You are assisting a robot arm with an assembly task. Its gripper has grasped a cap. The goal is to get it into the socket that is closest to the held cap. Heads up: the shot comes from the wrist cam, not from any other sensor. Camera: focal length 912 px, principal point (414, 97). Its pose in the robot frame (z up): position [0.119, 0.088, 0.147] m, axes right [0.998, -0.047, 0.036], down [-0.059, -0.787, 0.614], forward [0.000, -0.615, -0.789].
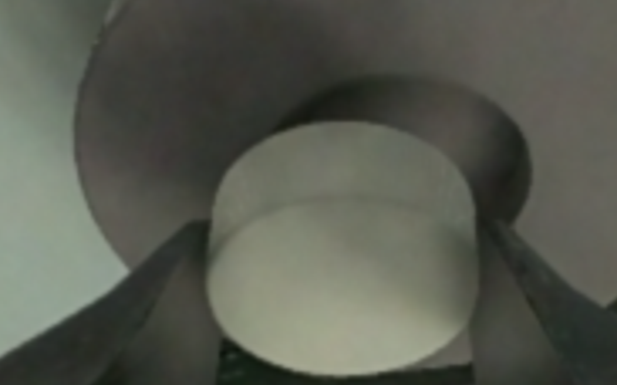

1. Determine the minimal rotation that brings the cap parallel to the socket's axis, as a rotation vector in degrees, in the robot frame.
[0, 0, 0]
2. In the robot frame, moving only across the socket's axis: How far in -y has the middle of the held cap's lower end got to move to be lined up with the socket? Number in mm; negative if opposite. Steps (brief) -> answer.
Move right ≈ 8.6 mm, along [1.00, -0.08, 0.00]
Move away from the camera ≈ -1.8 mm, along [-0.08, -1.00, 0.00]
y: 8.6 × -0.08 + -1.8 × -1.0 = 1.1 mm
So: -1.1
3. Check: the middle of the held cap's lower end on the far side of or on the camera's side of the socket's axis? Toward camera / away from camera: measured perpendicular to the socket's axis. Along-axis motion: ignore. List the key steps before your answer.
Leading end at (345, 220), socket at (396, 182)
Gap along the axis ≈ 7.1 mm
Pushed straight in, it lands at (346, 190)
Its miss has a component of 7.8 px away from the camera
Scale that way ≈ 4.26 px/mm
Offset = 7.8 / 4.26 = 1.8 mm
So: Far side
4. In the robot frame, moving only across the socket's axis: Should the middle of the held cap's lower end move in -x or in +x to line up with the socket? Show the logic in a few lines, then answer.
Move right ≈ 8.6 mm, along [1.00, -0.08, 0.00]
Move away from the camera ≈ -1.8 mm, along [-0.08, -1.00, 0.00]
x: 8.6 × 1.0 + -1.8 × -0.08 = 8.7 mm
So: +x
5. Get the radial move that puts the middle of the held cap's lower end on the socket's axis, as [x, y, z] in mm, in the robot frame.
[8.7, 1.2, 0.0]
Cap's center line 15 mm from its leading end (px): (343, 291)
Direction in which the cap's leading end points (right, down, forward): [-0.04, -0.61, 0.79]
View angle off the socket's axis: 43°
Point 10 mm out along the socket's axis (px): (397, 225)
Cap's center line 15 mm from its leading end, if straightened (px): (342, 291)
